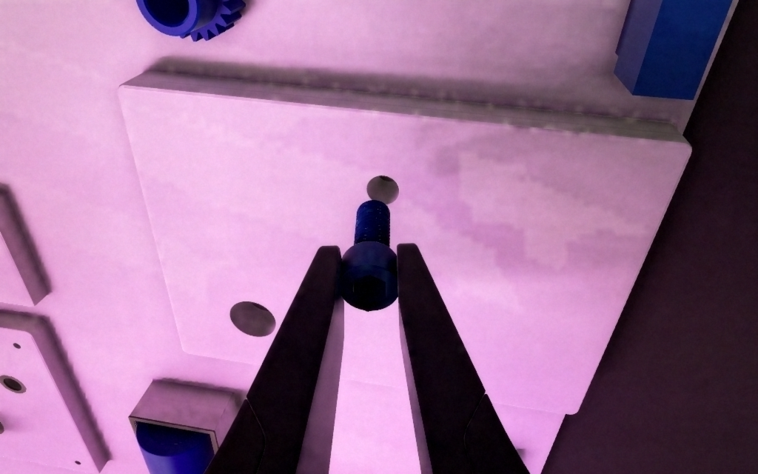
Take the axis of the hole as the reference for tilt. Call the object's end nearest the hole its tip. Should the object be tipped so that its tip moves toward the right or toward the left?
Its tip should move toward the right.
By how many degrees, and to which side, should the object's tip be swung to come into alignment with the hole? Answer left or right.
7 degrees, right
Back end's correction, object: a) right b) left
b
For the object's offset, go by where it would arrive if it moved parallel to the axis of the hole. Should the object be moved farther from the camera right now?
Yes
